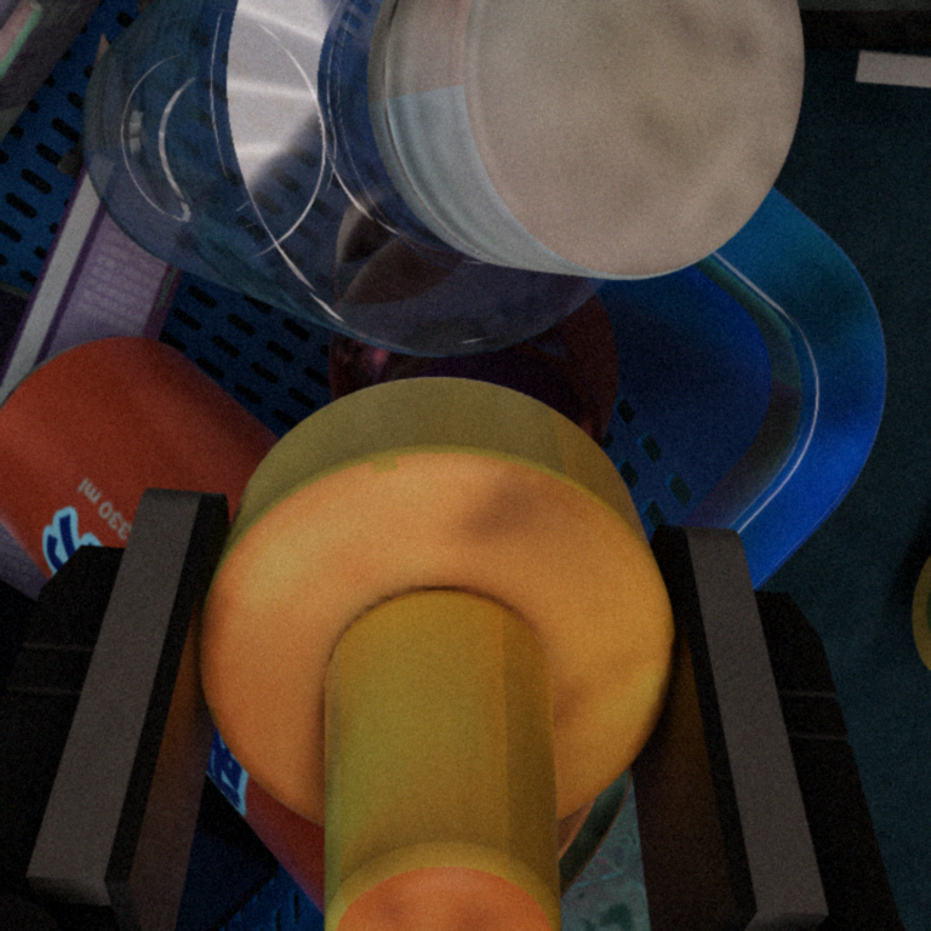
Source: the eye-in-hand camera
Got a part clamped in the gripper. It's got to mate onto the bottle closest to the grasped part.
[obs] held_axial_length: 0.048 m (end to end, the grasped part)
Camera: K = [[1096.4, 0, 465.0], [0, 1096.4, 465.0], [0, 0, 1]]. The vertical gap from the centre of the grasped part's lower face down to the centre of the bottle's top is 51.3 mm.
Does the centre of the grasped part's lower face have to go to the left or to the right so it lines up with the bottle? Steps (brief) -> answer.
Leading end at (436, 563), bottle at (487, 451)
Gap along the axis ≈ 51.3 mm
Pushed straight on, it lands at (430, 391)
Its miss has a component of 50.3 px to the left
Scale that way ≈ 6.89 px/mm
Offset = 50.3 / 6.89 = 7.3 mm
Answer: Right
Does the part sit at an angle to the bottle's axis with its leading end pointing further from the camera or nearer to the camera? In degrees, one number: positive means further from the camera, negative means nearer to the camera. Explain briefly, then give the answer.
Leading end at (436, 563)
30 mm back along its center line: (440, 760)
If it were straight, that would be at (443, 753)
The difference has a component of 6.5 px further from the camera
At about 10.76 px/mm, that's 6.5 / 10.76 = 0.6 mm
Its back end leans asin(0.6 / 30) = 1° that way, so its leading end points nearer to the camera
Answer: -1
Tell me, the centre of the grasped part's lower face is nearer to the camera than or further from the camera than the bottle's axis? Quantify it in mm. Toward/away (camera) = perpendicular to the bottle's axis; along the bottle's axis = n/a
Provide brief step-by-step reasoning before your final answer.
Leading end at (436, 563), bottle at (487, 451)
Gap along the axis ≈ 51.3 mm
Pushed straight on, it lands at (430, 391)
Its miss has a component of 65.2 px nearer to the camera
Scale that way ≈ 6.42 px/mm
Offset = 65.2 / 6.42 = 10.2 mm
Answer: Nearer, 10.2 mm
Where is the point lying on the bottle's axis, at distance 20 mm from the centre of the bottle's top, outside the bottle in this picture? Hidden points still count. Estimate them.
(496, 510)
